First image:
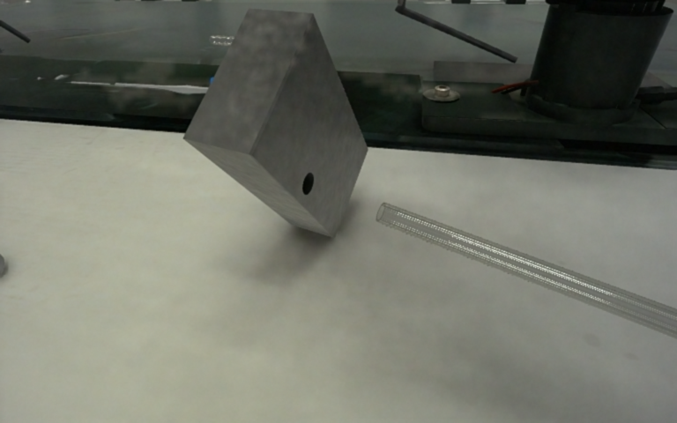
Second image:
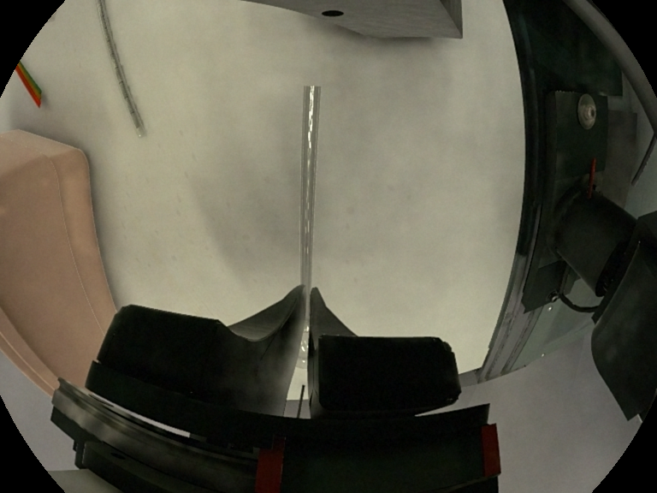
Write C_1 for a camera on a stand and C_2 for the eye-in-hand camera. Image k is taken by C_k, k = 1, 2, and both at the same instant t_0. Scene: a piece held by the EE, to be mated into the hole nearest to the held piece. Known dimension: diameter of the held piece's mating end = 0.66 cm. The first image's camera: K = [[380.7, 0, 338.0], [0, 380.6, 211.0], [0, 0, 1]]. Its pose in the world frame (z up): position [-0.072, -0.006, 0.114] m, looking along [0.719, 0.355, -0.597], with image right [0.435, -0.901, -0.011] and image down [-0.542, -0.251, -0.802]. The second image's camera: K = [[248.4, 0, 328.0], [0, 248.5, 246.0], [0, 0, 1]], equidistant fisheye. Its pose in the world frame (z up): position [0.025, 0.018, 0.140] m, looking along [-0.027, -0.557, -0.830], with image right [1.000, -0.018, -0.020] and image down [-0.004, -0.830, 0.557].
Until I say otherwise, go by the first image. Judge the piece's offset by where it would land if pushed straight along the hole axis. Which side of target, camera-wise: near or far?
Near.
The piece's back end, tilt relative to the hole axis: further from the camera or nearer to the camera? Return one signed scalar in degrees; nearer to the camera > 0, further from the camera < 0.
+2
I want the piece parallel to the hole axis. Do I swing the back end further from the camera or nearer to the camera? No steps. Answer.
further
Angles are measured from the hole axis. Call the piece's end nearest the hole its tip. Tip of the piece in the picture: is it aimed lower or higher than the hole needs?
higher
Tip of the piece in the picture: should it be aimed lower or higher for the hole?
lower
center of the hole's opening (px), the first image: (308, 183)
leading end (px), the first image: (380, 212)
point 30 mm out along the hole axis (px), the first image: (388, 204)
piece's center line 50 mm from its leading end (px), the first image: (555, 278)
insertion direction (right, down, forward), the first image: [-0.90, -0.25, 0.35]
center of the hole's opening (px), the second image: (332, 13)
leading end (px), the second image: (312, 86)
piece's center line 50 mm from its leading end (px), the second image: (307, 204)
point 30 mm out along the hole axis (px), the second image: (334, 85)
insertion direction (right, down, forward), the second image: [-0.02, -0.83, -0.56]
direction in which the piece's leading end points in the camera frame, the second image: [0.07, -0.80, -0.60]
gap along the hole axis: 30.2 mm
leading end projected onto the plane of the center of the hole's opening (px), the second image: (310, 12)
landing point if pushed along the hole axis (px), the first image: (296, 189)
